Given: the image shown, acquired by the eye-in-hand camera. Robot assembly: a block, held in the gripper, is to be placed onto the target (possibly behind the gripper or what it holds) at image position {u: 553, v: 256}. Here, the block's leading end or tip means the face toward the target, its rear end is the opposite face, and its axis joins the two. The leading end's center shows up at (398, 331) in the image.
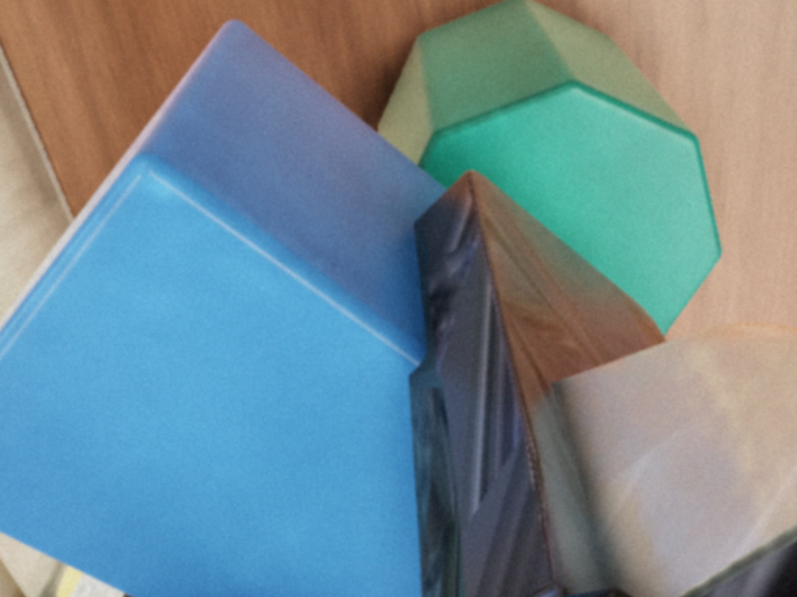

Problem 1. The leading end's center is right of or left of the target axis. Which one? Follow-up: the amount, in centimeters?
1.75 cm left
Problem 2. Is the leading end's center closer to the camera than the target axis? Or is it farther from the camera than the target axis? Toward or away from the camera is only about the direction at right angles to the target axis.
closer
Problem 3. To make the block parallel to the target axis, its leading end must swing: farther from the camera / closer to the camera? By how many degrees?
0°
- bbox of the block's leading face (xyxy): [47, 10, 706, 545]
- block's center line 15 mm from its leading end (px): (401, 435)
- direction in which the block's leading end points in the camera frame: [-0.02, -0.52, 0.85]
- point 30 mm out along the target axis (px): (617, 433)
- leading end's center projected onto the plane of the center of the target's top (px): (395, 250)
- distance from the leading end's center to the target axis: 1.82 cm
